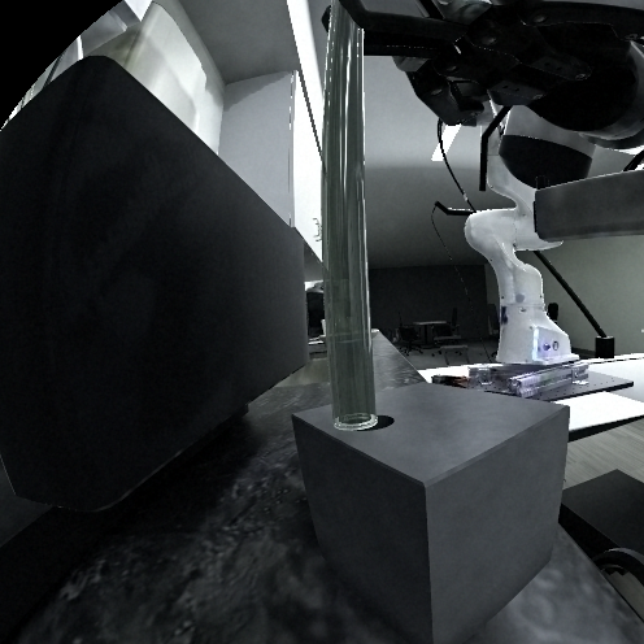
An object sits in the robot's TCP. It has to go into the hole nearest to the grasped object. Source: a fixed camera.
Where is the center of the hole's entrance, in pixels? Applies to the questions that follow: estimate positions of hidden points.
(369, 422)
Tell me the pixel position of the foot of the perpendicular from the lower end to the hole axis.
(368, 412)
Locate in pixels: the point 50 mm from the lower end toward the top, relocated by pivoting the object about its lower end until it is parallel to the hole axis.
(335, 197)
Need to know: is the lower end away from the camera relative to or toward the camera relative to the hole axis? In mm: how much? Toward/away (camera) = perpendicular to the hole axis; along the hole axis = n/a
toward, 7.3 mm
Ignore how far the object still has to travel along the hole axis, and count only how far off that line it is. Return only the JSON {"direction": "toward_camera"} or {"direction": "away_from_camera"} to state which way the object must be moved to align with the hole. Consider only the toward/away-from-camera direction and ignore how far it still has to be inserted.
{"direction": "away_from_camera"}
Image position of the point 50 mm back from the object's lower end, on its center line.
(343, 197)
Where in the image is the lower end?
(355, 423)
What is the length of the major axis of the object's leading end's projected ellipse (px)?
44 px
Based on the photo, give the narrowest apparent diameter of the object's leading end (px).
13 px
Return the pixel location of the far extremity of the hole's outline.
(368, 415)
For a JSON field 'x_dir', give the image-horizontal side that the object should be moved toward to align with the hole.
right
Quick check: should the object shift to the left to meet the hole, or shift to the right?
It should shift to the right.
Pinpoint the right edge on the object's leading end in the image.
(377, 421)
